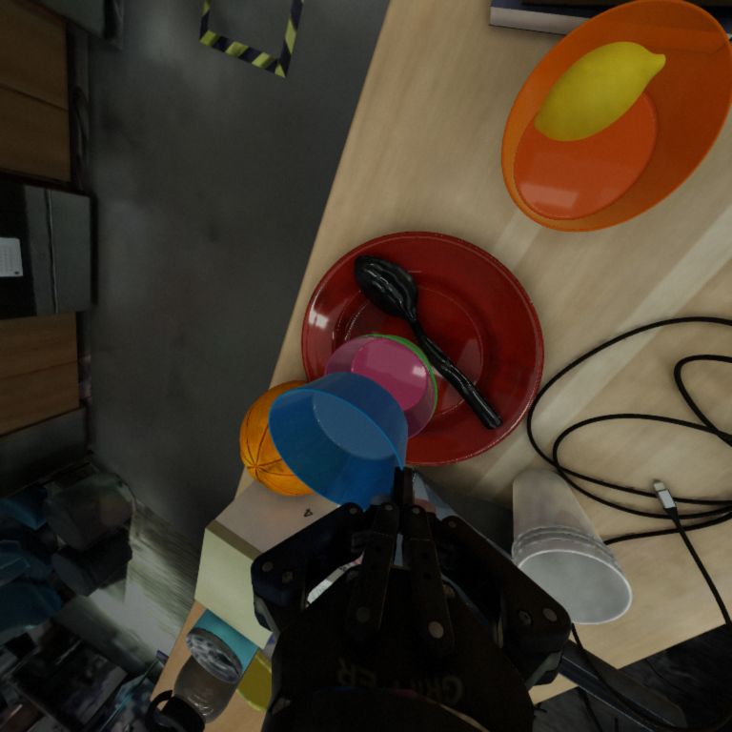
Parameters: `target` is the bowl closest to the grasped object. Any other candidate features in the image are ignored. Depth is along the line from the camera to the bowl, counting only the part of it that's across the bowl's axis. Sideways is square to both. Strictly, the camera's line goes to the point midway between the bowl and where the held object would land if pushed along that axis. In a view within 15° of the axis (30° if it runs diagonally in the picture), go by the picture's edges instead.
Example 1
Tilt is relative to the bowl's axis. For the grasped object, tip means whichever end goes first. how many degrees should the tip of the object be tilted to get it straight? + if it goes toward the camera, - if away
-11°
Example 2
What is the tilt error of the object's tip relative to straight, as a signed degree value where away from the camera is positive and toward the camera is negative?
-11°
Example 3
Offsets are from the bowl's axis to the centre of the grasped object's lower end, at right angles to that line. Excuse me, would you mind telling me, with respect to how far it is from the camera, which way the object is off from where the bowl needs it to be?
Too far from the camera
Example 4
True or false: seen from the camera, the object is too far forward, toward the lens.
False
